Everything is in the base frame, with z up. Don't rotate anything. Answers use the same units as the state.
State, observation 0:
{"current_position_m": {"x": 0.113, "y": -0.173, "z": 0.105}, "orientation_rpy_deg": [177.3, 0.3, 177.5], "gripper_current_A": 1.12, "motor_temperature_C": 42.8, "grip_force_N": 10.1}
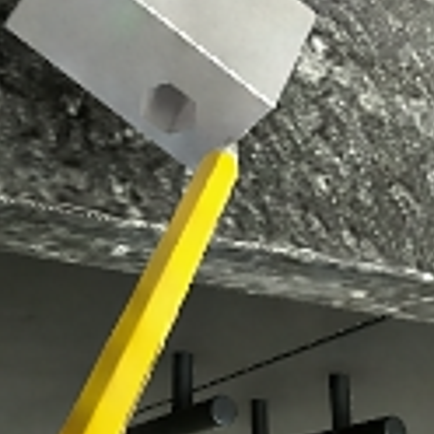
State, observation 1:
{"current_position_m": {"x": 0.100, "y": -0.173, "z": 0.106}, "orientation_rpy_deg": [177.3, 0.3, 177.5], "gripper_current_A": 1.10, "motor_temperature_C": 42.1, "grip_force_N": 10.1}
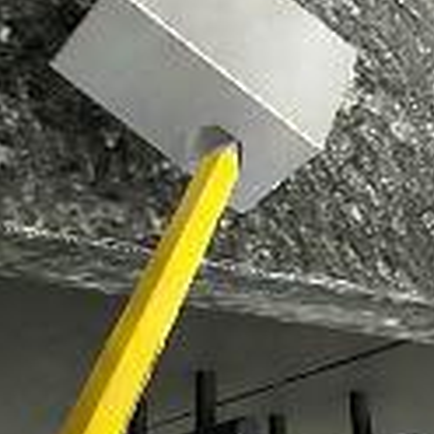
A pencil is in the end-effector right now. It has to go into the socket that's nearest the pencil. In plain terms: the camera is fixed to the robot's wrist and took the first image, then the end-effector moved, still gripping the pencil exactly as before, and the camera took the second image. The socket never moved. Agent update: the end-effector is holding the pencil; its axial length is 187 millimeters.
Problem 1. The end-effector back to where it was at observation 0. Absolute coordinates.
{"x": 0.113, "y": -0.173, "z": 0.105}

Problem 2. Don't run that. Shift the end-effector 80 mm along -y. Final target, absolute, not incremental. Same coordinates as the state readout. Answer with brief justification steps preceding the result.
Now at {"x": 0.100, "y": -0.173, "z": 0.106}
Move by {"x": 0.000, "y": -0.080, "z": 0.000}
x: 0.100 + 0.000 = 0.100
y: -0.173 - 0.080 = -0.253
z: 0.106 + 0.000 = 0.106
Answer: {"x": 0.100, "y": -0.253, "z": 0.106}

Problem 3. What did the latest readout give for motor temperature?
42.1 C
